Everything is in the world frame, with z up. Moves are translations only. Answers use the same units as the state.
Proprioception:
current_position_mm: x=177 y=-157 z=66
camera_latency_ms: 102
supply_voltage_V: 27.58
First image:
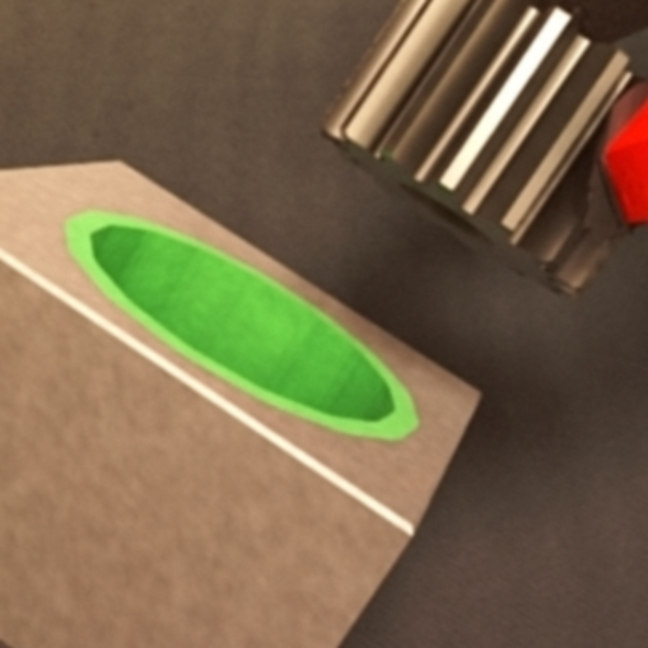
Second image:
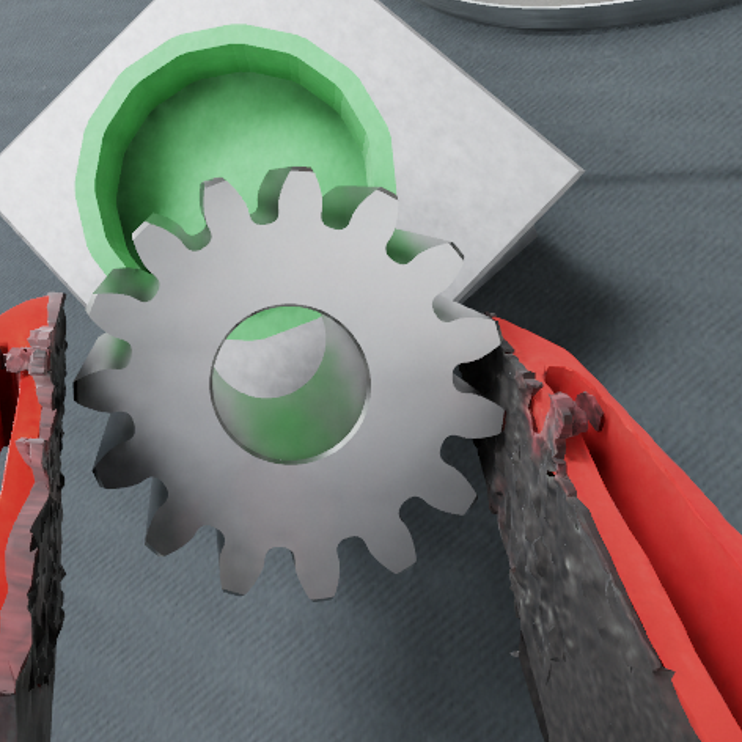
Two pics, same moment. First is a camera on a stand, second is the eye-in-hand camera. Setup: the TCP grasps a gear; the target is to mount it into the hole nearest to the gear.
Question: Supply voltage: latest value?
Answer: 27.58 V
